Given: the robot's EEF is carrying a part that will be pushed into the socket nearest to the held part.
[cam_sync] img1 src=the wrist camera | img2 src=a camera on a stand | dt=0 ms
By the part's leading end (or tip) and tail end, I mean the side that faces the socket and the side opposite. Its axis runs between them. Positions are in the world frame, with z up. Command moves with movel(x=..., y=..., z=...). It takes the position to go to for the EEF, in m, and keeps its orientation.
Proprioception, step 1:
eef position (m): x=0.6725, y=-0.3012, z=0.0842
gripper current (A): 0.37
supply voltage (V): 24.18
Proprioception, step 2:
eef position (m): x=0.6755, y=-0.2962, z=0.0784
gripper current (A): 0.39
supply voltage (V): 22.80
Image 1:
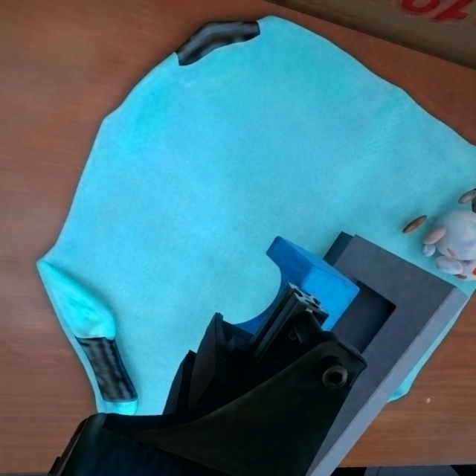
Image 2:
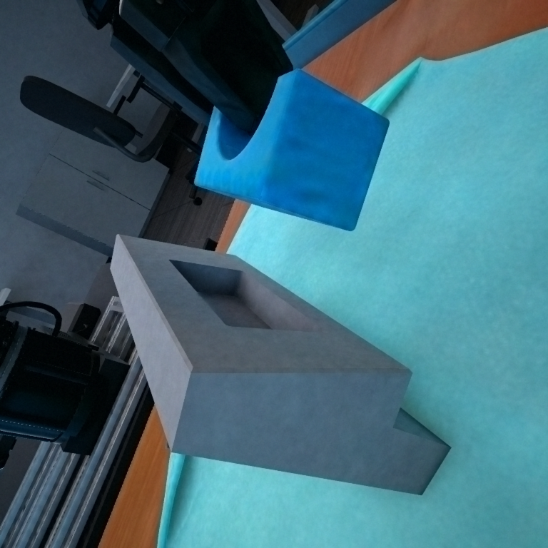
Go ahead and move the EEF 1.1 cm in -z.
movel(x=0.6755, y=-0.2962, z=0.0674)
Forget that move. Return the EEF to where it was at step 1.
movel(x=0.6725, y=-0.3012, z=0.0842)
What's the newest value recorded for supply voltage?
22.80 V
